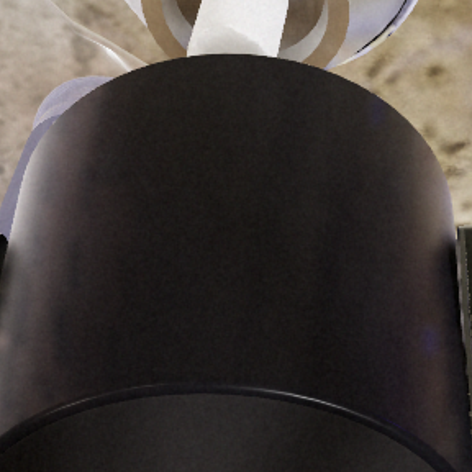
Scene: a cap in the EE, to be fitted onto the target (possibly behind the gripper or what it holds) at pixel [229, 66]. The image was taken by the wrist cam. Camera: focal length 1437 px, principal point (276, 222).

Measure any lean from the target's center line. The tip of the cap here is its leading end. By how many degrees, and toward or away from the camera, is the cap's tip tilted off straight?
2 degrees, away from the camera.

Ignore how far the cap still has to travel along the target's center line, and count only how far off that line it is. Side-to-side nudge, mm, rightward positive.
-5 mm

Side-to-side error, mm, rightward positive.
5 mm

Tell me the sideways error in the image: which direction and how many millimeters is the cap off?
Right, 5 mm

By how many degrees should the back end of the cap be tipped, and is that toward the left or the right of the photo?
6°, toward the left.

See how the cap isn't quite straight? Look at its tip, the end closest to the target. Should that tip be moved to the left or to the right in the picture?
Right

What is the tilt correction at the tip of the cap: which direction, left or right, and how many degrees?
Right, 6°
